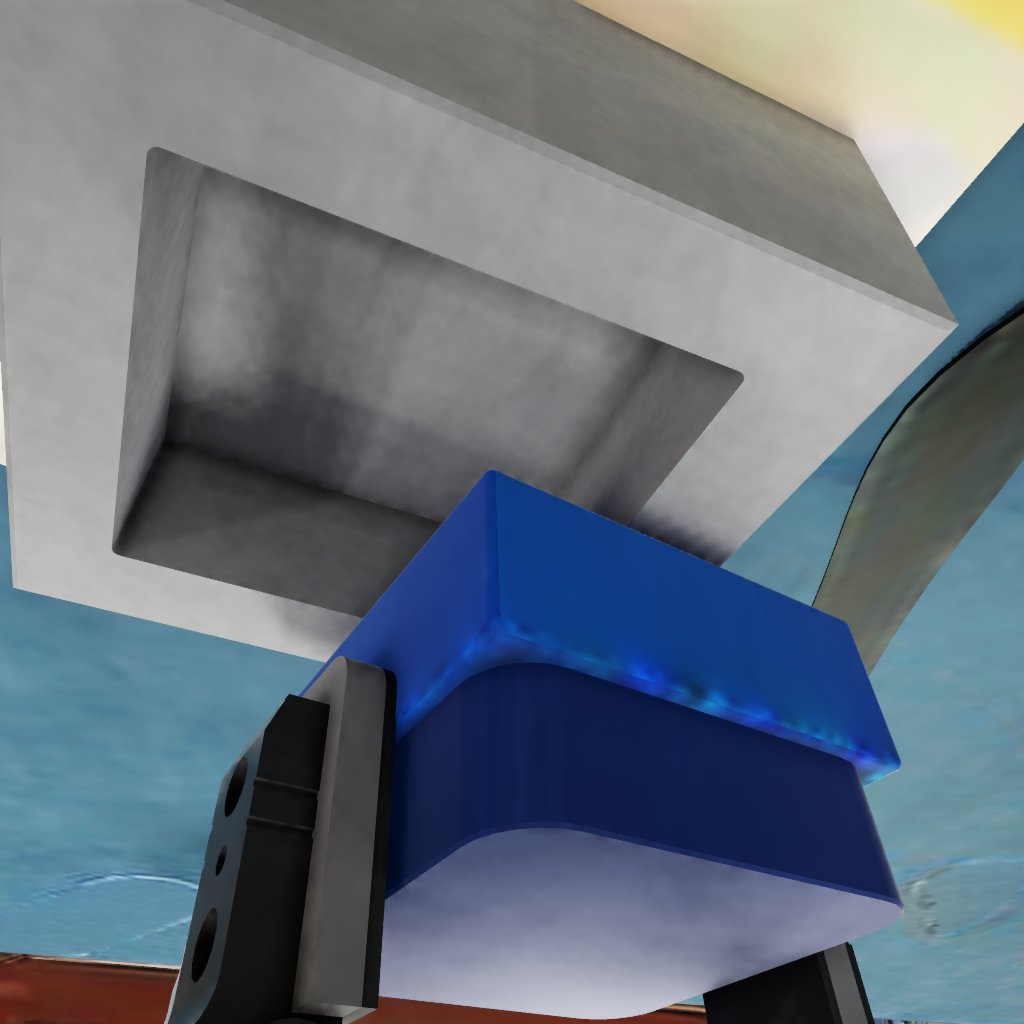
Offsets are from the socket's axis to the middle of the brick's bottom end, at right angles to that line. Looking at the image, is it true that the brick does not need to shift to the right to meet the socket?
Yes

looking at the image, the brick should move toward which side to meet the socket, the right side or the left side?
the left side

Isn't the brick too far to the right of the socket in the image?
Yes

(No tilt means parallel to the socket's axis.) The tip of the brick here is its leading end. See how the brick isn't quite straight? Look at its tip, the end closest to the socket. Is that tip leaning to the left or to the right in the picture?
Left

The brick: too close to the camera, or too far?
Too far

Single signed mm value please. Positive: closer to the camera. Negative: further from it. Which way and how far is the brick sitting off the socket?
-33.5

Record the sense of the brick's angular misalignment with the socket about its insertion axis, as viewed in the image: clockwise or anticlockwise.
clockwise

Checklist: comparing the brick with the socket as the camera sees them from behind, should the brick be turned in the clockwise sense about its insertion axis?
No

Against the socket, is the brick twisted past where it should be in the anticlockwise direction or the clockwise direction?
clockwise
